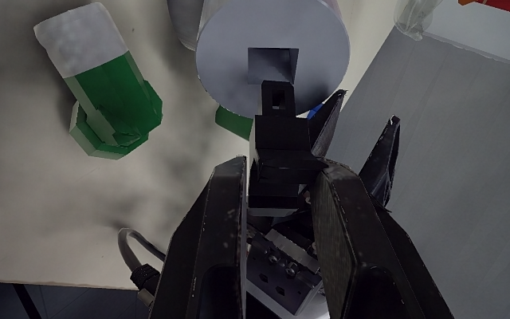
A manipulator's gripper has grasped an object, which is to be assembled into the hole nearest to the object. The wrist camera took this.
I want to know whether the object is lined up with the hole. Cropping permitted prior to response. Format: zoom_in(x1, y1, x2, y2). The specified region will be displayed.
zoom_in(150, 0, 420, 270)
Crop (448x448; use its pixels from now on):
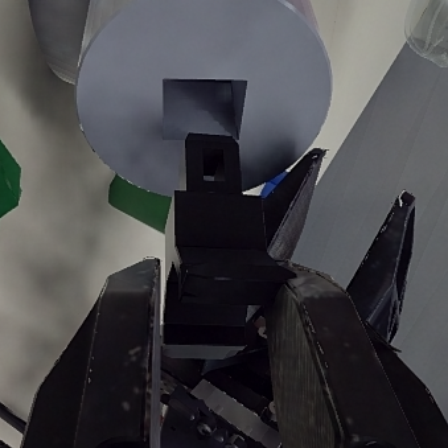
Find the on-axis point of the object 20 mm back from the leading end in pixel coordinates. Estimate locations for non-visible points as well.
(211, 220)
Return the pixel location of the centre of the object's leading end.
(207, 145)
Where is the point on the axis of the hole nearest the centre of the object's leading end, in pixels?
(204, 138)
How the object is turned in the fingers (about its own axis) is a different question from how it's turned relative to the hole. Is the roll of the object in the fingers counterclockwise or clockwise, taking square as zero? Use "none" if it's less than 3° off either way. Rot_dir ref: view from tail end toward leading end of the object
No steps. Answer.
Clockwise
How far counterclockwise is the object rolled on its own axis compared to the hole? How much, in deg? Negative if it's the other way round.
-6
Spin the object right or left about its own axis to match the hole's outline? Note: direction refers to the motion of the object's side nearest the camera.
Left
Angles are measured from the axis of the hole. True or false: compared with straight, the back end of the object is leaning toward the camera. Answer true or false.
false
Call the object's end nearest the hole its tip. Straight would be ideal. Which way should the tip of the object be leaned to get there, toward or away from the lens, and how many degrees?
Away from the lens, 11°
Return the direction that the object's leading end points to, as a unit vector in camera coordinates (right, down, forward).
[-0.01, -0.90, 0.44]
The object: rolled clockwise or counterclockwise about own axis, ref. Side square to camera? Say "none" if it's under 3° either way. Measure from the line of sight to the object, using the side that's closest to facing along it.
Clockwise
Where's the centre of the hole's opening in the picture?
(202, 111)
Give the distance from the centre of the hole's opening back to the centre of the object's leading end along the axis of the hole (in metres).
0.010 m
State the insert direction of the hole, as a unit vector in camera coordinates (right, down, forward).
[-0.01, -0.79, 0.61]
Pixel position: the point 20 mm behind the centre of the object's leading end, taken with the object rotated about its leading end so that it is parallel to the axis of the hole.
(211, 208)
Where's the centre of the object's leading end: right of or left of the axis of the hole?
Right
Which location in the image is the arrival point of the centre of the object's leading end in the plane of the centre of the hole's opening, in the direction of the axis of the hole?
(205, 117)
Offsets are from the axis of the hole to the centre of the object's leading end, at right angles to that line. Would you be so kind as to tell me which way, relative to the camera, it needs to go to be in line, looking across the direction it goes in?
Toward the camera
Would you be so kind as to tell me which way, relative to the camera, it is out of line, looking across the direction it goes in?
Away from the camera
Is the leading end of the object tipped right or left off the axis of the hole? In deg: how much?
Right, 1°
